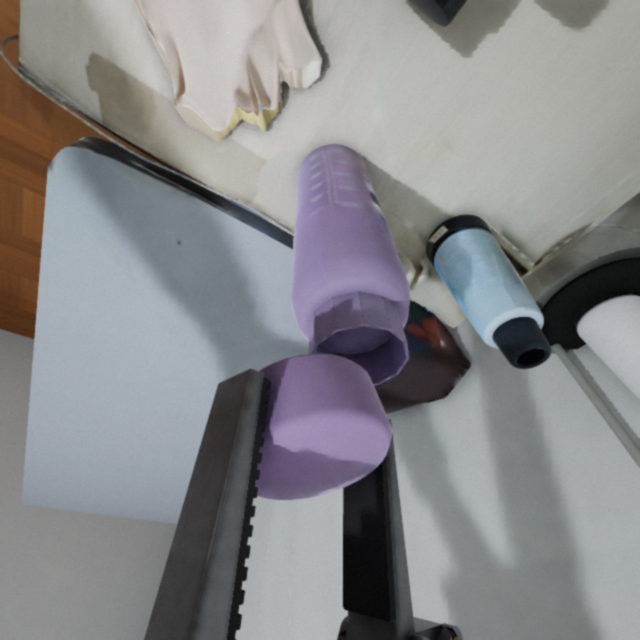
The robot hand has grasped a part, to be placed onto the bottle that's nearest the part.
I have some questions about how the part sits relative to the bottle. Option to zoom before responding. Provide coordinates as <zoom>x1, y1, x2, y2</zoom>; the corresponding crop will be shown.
<zoom>150, 220, 480, 550</zoom>
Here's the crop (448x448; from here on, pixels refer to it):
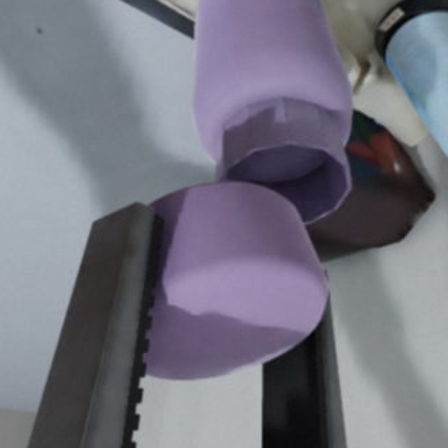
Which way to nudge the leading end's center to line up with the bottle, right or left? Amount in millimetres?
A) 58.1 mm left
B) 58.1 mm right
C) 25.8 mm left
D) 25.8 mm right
D
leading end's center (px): (208, 245)
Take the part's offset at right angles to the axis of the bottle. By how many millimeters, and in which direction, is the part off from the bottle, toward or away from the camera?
14.7 mm toward the camera
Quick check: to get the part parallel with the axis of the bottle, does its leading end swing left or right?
right
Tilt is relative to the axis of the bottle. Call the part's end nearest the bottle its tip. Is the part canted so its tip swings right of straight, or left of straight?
Left
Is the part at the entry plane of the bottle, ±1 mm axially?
no
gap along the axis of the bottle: 30.6 mm
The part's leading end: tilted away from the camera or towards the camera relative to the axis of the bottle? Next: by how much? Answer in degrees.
2 degrees away
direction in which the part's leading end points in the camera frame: [-0.22, -0.64, 0.73]
